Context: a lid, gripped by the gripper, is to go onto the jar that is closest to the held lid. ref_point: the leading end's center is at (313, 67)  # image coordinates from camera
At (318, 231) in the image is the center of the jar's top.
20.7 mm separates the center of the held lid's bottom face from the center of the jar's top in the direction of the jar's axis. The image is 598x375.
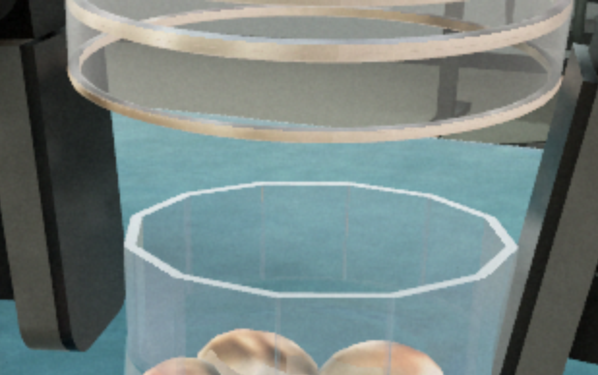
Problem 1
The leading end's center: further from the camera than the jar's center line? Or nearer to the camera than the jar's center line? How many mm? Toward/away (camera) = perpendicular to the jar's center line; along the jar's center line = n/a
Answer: 5 mm nearer

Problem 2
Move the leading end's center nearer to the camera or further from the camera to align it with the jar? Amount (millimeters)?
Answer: 5 mm further

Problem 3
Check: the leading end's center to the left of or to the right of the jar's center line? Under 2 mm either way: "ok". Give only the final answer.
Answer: ok

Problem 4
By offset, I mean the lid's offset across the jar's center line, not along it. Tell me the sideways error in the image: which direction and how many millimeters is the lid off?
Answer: Left, 1 mm

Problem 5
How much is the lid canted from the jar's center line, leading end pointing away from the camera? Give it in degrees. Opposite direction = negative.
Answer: 5
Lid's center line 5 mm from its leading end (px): (314, 22)
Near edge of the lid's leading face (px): (309, 145)
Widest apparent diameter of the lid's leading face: 492 px
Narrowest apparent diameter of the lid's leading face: 130 px
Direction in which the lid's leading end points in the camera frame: [-0.01, 0.86, 0.51]
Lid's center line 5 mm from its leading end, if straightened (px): (314, 21)
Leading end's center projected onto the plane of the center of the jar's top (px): (307, 242)
